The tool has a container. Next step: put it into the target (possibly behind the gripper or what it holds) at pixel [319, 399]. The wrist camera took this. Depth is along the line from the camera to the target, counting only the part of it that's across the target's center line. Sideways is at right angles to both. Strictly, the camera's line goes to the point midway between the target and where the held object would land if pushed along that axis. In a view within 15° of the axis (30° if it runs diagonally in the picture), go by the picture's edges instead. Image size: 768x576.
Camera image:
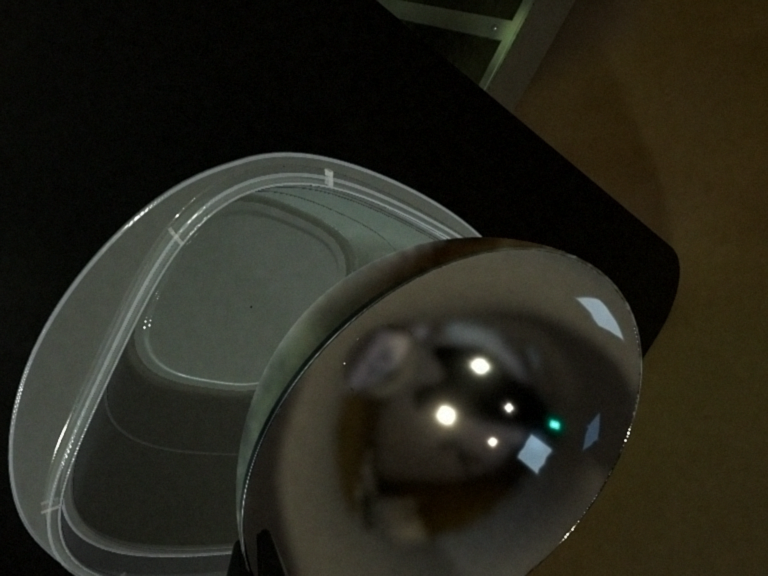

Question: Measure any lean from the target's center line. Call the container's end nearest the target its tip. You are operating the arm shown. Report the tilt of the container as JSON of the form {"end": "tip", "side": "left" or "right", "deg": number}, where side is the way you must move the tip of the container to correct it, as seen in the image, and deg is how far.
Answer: {"end": "tip", "side": "left", "deg": 3}
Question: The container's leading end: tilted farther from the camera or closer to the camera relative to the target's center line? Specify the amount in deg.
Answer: farther, 8 deg
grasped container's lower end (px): (381, 361)
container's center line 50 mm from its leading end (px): (454, 443)
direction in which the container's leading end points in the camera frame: [-0.42, -0.35, 0.84]
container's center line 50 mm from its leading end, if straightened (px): (469, 450)
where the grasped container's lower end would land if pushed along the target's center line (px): (376, 355)
